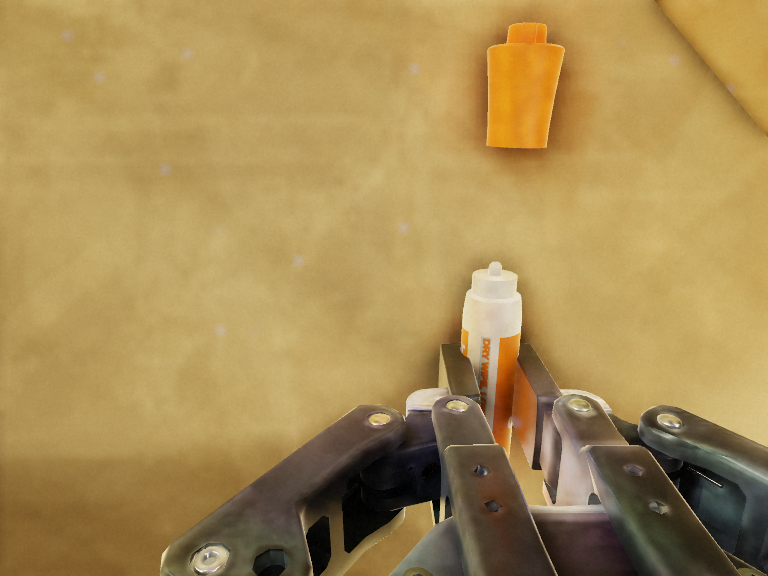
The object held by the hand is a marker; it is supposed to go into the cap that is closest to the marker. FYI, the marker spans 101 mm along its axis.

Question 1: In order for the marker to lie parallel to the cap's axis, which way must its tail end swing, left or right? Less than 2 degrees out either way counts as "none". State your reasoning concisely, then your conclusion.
Leading end at (495, 261)
30 mm back along its center line: (488, 357)
If it were straight, that would be at (487, 356)
The difference has a component of 1.9 px right
At about 3.37 px/mm, that's 1.9 / 3.37 = 0.6 mm
Its tail end leans asin(0.6 / 30) = 1° that way, so its leading end points left
Final answer: none
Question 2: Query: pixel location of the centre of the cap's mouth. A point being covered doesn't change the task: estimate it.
(516, 146)
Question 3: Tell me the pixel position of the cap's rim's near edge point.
(516, 147)
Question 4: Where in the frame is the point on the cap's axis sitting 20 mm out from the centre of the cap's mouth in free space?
(508, 220)
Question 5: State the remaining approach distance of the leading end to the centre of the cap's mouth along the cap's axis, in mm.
32.0 mm
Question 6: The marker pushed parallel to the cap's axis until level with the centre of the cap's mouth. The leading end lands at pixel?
(506, 145)
